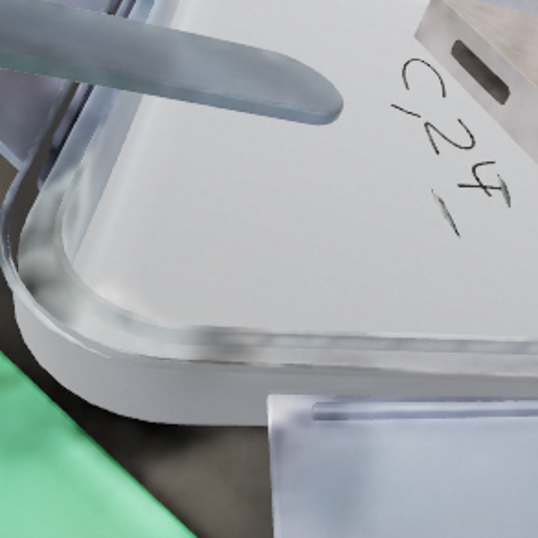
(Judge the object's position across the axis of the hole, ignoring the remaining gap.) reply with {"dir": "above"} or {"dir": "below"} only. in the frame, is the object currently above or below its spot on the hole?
{"dir": "below"}
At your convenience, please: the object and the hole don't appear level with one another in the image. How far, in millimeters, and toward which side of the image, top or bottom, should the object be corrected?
Toward the top, 7.1 mm
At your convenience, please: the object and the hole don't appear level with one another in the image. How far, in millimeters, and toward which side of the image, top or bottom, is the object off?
Toward the bottom, 7.1 mm
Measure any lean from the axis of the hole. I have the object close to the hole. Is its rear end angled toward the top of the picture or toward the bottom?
Top
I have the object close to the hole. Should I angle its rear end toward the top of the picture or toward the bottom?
Bottom
